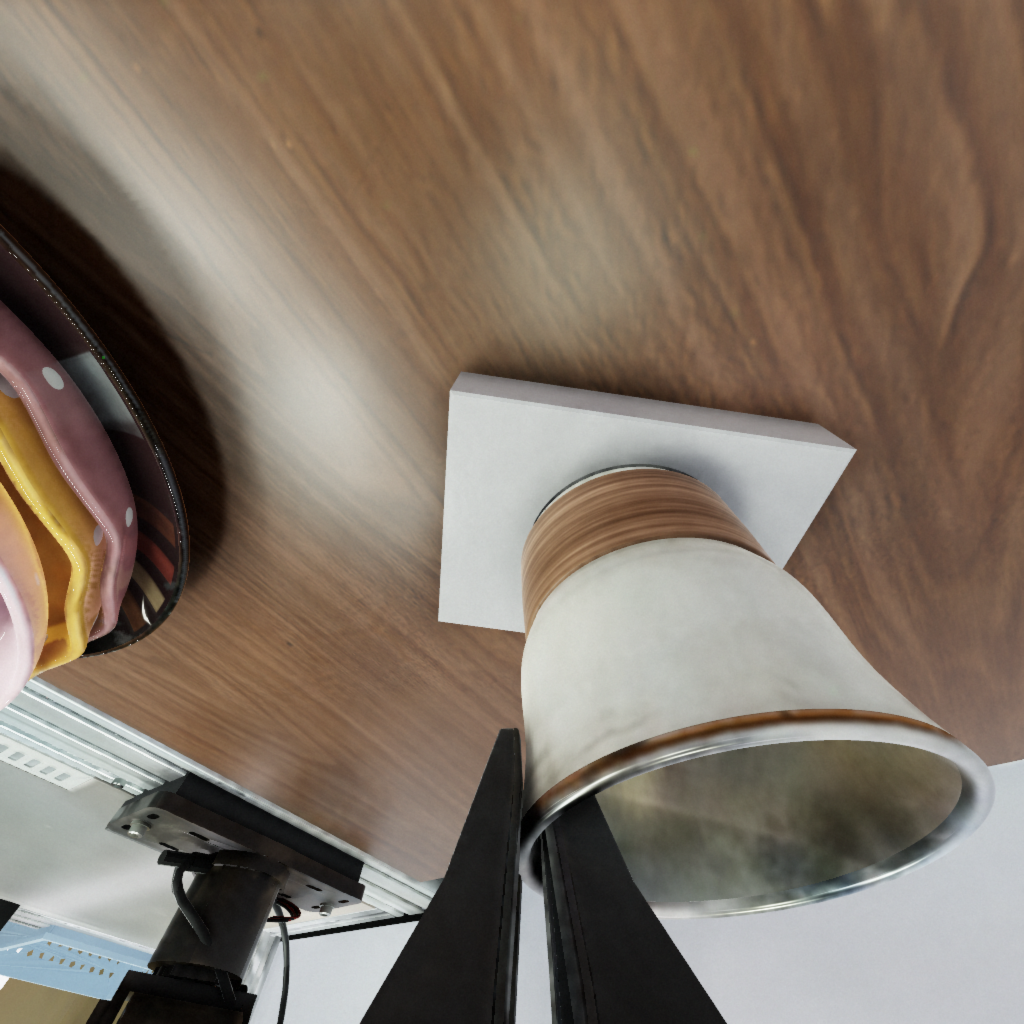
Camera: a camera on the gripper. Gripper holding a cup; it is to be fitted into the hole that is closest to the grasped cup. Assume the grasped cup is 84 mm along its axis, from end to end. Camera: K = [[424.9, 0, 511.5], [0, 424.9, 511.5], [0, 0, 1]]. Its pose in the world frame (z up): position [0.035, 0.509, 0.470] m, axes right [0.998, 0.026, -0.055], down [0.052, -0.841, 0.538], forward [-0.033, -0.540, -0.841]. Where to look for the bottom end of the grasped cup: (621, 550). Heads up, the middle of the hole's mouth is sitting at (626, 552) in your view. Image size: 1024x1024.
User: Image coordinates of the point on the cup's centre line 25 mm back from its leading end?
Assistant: (642, 604)
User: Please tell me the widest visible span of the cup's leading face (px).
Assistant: 197
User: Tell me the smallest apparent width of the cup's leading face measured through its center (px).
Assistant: 146
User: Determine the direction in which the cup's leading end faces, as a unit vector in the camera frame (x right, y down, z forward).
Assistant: [-0.03, -0.55, 0.83]
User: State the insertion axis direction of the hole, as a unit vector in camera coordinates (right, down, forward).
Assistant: [0.06, -0.54, 0.84]
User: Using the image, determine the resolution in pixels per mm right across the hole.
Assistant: 2.8
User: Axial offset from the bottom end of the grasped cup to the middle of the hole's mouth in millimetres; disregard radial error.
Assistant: 9.0 mm
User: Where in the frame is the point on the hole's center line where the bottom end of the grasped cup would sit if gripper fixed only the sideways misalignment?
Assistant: (630, 568)
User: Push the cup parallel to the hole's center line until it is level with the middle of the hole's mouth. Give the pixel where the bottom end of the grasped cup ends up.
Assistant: (617, 534)
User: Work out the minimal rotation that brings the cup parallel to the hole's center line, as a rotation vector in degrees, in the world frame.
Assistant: [-1, -5, 0]
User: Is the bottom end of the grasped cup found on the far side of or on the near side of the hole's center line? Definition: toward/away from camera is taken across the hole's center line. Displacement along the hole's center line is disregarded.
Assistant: near side
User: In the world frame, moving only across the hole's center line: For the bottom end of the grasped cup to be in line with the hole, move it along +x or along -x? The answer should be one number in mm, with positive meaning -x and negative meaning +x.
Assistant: -4.3
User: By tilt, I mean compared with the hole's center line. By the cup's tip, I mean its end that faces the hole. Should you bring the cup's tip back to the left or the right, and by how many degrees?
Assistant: The right, 4°
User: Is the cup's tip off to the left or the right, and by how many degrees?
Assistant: The left, 4°
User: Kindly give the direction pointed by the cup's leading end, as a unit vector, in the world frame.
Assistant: [-0.08, 0.02, -1.00]
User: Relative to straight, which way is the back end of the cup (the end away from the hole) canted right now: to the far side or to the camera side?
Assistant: Far side
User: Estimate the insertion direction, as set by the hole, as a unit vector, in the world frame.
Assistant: [0.00, 0.00, -1.00]
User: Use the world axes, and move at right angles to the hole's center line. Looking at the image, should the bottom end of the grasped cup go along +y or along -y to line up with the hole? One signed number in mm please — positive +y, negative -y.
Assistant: -7.9
